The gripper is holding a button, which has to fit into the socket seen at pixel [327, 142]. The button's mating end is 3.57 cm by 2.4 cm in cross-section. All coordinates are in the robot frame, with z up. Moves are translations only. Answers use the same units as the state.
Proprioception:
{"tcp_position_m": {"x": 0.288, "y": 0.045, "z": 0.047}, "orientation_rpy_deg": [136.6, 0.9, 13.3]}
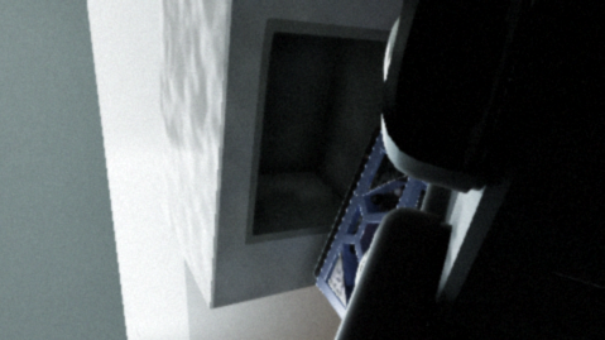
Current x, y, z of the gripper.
{"x": 0.288, "y": 0.045, "z": 0.047}
